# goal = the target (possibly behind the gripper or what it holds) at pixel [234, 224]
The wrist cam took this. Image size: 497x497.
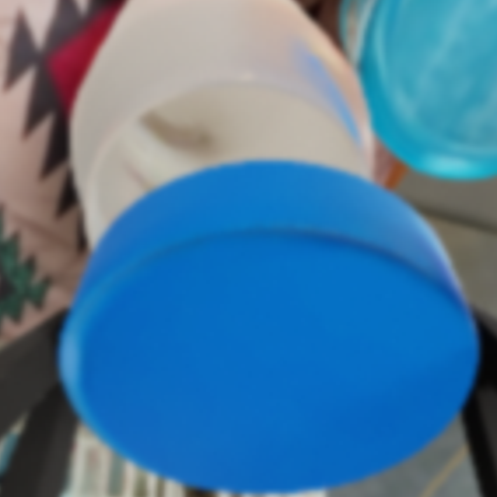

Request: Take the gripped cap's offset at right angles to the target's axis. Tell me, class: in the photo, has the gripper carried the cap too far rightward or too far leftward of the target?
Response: It has carried it too far rightward.

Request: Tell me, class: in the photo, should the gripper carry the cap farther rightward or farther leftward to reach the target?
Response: It should carry it farther leftward.

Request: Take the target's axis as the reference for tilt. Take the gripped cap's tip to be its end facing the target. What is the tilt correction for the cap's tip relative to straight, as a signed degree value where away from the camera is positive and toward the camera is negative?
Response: +4°

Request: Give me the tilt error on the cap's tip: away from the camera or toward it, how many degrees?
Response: Toward the camera, 4°

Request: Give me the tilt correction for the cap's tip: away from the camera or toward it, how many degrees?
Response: Away from the camera, 4°

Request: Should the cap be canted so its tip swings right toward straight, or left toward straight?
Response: Left

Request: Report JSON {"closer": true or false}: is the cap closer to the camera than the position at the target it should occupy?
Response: {"closer": false}

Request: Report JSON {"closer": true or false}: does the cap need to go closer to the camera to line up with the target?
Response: {"closer": true}

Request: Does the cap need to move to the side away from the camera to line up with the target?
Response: No
